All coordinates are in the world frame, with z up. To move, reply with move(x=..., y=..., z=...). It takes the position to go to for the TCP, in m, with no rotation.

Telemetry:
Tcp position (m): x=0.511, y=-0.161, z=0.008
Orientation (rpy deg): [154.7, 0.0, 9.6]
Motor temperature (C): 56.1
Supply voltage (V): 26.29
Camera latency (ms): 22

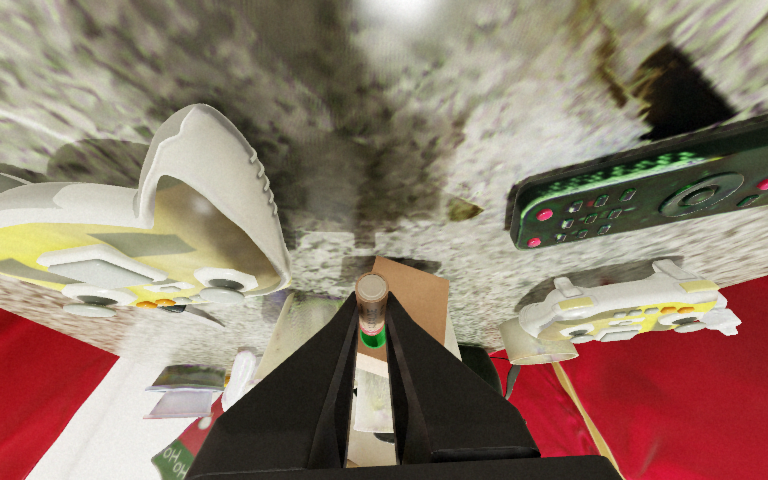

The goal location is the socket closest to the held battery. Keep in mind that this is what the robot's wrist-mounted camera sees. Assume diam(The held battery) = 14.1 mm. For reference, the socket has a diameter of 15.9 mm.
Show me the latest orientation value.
[154.7, 0.0, 9.6]
